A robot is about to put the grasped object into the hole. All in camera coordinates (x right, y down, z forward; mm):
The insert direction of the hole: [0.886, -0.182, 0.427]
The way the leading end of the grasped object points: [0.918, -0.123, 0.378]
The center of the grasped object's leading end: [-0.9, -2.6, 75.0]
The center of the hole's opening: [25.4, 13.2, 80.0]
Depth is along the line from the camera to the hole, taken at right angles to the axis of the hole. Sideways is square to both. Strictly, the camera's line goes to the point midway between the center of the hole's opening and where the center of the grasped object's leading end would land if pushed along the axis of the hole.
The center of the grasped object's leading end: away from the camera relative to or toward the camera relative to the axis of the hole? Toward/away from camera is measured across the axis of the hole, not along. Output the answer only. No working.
Away

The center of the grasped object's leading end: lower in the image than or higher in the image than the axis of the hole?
Higher

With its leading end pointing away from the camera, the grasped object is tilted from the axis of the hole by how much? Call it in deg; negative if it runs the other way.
-3

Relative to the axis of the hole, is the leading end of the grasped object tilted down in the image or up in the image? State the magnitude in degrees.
Down, 4°
